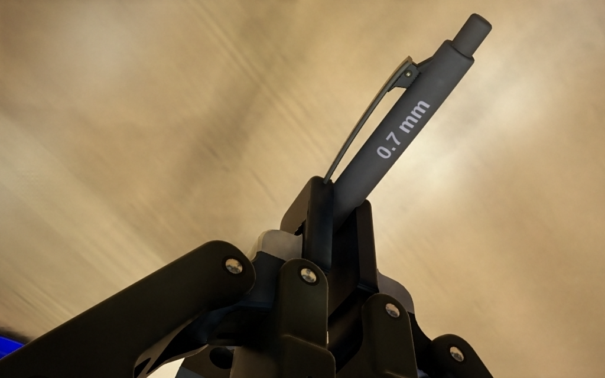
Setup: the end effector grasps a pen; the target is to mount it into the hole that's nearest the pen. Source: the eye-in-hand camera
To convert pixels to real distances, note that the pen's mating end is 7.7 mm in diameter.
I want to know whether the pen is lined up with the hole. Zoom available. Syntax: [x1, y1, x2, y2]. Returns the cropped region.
[170, 278, 270, 378]
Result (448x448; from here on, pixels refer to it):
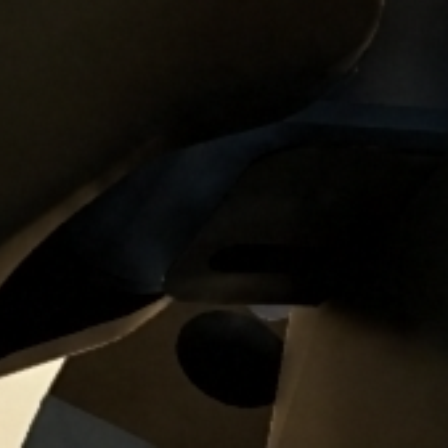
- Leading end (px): (264, 301)
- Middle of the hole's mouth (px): (235, 358)
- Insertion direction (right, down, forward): [-0.39, 0.80, 0.45]
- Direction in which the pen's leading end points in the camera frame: [-0.50, 0.71, 0.50]
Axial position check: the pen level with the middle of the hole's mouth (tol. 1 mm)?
No
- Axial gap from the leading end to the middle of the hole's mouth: 6.8 mm
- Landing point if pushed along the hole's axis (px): (236, 359)
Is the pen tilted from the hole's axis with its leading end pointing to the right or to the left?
Left
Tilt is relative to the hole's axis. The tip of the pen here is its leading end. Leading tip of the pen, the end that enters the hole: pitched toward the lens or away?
Away
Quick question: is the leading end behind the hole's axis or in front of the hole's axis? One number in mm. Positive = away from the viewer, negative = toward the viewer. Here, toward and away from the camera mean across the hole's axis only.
0.0
